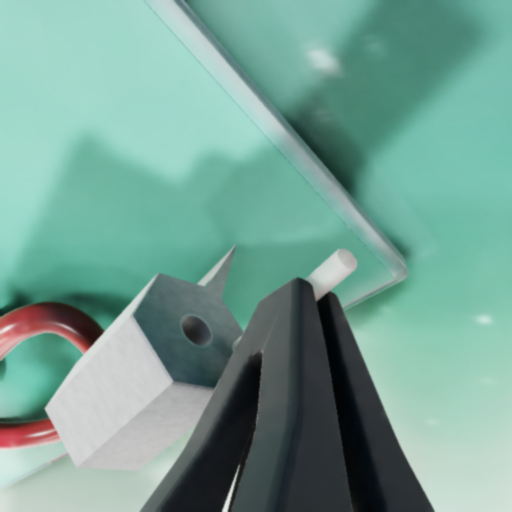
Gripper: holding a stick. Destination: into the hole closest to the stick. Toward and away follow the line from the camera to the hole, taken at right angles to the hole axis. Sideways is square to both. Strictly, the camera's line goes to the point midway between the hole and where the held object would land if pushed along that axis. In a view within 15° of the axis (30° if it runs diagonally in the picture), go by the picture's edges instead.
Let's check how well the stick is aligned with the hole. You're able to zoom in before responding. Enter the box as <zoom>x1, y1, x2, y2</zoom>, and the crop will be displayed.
<zoom>110, 270, 300, 460</zoom>
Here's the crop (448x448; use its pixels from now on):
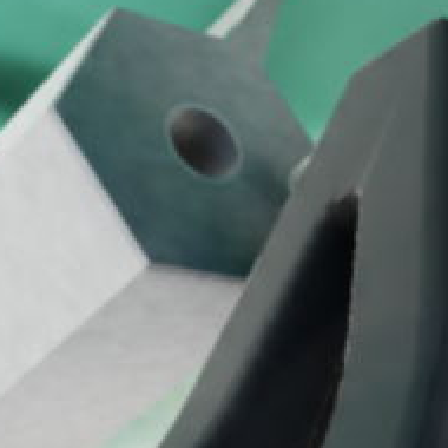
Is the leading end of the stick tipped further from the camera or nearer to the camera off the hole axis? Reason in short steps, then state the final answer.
Leading end at (307, 191)
10 mm back along its center line: (365, 141)
If it were straight, that would be at (373, 135)
The difference has a component of 9.7 px nearer to the camera
At about 6.45 px/mm, that's 9.7 / 6.45 = 1.5 mm
Its rear end leans asin(1.5 / 10) = 9° that way, so its leading end points further from the camera
Answer: Further
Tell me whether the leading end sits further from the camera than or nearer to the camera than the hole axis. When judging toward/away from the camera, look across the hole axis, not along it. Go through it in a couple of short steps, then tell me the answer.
Leading end at (307, 191), hole at (204, 142)
Gap along the axis ≈ 2.4 mm
Pushed straight in, it lands at (292, 203)
Its miss has a component of 26.6 px further from the camera
Scale that way ≈ 6.92 px/mm
Offset = 26.6 / 6.92 = 3.8 mm
Answer: Further
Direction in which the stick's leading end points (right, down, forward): [-0.53, 0.55, 0.64]
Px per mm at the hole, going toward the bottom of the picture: 10.6
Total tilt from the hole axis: 9°
